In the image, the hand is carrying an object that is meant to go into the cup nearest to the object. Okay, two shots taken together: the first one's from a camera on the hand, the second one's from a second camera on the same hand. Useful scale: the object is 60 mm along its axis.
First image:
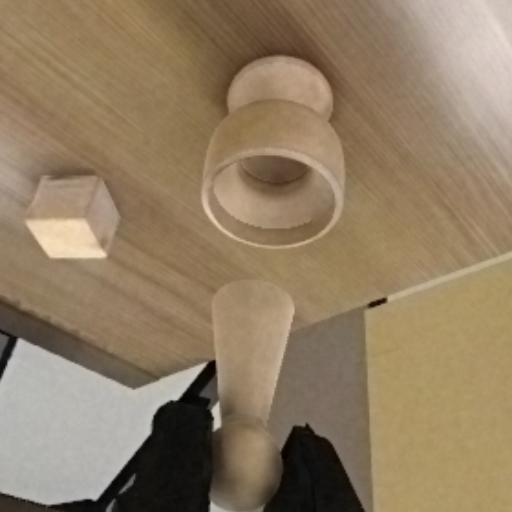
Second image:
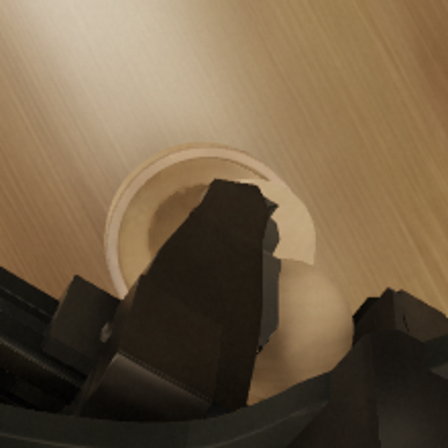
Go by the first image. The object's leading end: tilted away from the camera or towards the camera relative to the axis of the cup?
Away
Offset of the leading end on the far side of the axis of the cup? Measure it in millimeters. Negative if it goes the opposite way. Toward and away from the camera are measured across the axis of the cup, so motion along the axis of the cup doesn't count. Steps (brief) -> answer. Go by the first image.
Leading end at (252, 306), cup at (271, 204)
Gap along the axis ≈ 36.6 mm
Pushed straight in, it lands at (262, 217)
Its miss has a component of 14.4 px away from the camera
Scale that way ≈ 2.03 px/mm
Offset = 14.4 / 2.03 = 7.1 mm
=> 7.1
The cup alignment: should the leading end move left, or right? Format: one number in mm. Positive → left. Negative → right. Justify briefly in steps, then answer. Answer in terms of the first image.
Leading end at (252, 306), cup at (271, 204)
Gap along the axis ≈ 36.6 mm
Pushed straight in, it lands at (262, 217)
Its miss has a component of 7.4 px left
Scale that way ≈ 2.94 px/mm
Offset = 7.4 / 2.94 = 2.5 mm
=> -2.5
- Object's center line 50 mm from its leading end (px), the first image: (239, 468)
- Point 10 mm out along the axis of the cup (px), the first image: (269, 226)
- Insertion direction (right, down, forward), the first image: [0.10, -0.80, 0.59]
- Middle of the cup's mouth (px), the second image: (208, 248)
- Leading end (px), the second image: (251, 241)
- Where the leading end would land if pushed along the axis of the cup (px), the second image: (227, 221)
